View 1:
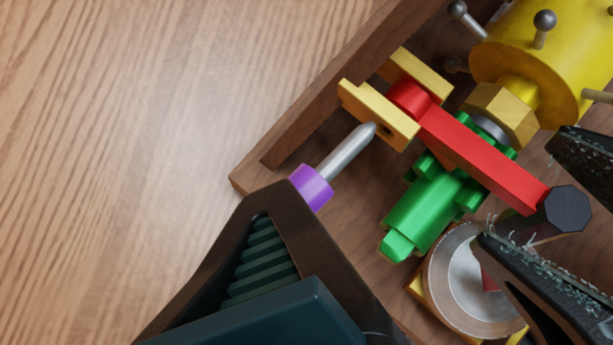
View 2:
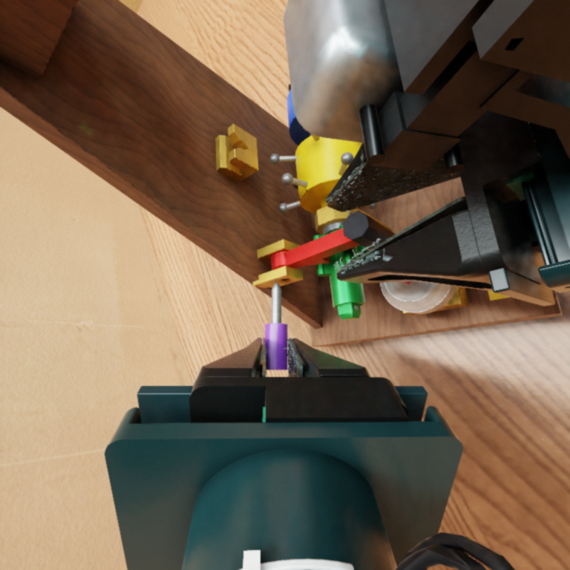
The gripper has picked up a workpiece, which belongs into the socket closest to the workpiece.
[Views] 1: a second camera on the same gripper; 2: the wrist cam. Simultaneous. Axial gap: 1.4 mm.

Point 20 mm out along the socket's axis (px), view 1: [345, 179]
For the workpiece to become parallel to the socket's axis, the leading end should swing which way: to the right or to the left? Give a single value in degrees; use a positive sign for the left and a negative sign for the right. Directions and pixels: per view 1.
+4
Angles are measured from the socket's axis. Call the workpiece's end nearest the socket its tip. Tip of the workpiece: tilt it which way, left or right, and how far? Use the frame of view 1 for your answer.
4° to the left
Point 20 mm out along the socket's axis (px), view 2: [287, 312]
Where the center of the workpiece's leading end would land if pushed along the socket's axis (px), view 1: [376, 120]
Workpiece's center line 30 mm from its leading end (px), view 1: [306, 191]
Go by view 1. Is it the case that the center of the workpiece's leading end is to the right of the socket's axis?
No
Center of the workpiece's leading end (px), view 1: [373, 123]
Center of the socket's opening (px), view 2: [285, 280]
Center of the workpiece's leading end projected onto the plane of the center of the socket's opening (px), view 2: [276, 281]
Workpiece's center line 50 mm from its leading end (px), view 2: [275, 368]
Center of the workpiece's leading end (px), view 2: [276, 283]
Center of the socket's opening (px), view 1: [385, 131]
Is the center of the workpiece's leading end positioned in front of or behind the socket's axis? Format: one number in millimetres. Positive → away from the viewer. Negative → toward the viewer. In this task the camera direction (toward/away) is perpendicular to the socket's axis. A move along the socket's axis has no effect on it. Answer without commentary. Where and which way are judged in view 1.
-3.0
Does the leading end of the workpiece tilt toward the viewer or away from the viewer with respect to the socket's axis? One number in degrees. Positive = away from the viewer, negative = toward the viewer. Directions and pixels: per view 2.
-1
